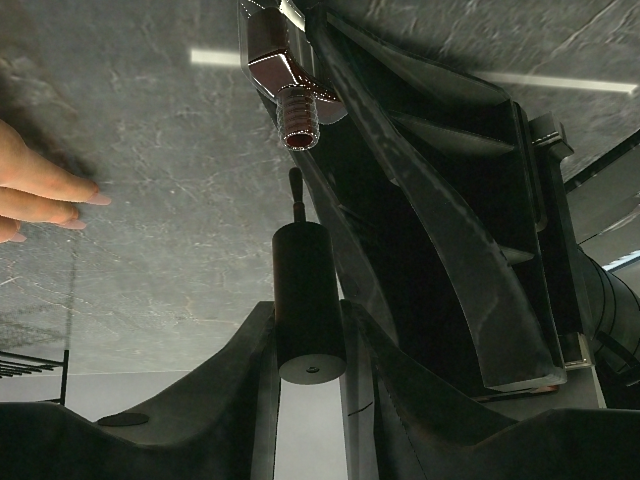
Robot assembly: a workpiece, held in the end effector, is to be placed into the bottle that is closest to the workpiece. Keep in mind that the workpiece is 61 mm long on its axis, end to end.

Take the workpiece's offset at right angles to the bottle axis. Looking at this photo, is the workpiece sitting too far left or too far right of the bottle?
It's sitting too far left.
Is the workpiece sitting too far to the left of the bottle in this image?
Yes
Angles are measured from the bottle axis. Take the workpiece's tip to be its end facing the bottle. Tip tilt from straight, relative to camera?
18° away from the camera.
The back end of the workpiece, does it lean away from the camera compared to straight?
No
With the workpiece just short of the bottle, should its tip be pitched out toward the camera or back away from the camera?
Out toward the camera
